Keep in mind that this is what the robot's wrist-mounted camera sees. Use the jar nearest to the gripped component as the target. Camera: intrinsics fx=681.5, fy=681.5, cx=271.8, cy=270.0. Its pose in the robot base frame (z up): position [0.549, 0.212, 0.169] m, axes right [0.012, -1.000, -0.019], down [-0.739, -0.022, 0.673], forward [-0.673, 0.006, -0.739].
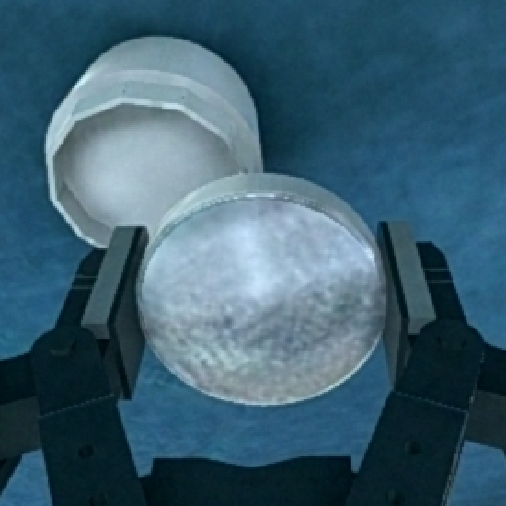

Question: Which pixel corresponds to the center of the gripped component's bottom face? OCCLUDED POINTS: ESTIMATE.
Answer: [263, 283]
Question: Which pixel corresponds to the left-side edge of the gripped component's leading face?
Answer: [144, 264]
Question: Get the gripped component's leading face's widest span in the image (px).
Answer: 239 px
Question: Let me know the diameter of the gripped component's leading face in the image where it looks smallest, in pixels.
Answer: 205 px
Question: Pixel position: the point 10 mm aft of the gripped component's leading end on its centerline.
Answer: [261, 305]
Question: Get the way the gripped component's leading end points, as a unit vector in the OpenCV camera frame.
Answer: [0.02, -0.50, 0.87]
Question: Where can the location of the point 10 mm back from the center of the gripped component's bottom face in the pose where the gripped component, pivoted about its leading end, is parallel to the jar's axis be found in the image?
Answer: [261, 313]
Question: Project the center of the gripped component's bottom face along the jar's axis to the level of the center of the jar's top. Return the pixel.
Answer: [265, 234]
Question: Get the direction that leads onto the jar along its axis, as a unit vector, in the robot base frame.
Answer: [0.00, 0.00, -1.00]
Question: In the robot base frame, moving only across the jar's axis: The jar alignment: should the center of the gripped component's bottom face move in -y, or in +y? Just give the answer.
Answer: +y
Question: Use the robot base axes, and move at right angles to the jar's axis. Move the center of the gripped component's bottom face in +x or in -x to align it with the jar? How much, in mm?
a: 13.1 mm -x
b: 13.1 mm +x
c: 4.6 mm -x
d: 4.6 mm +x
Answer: b
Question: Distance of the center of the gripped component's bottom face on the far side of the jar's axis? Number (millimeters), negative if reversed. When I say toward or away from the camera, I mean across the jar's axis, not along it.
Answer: 8.3
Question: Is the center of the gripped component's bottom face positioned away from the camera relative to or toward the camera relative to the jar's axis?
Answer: Away
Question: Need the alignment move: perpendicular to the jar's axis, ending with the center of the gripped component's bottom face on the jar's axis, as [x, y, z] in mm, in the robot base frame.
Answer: [13.1, 28.1, 0.0]
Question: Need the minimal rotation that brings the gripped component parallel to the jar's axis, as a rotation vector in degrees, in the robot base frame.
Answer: [0, -13, 0]
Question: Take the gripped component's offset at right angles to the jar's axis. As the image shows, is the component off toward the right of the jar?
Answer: Yes
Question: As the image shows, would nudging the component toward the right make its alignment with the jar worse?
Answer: Yes
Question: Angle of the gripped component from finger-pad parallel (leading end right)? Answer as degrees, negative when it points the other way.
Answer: 0
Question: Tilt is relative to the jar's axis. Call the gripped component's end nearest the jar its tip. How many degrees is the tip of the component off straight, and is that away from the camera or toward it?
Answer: 12°, away from the camera
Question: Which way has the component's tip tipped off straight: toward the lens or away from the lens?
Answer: Away from the lens, by 12°.
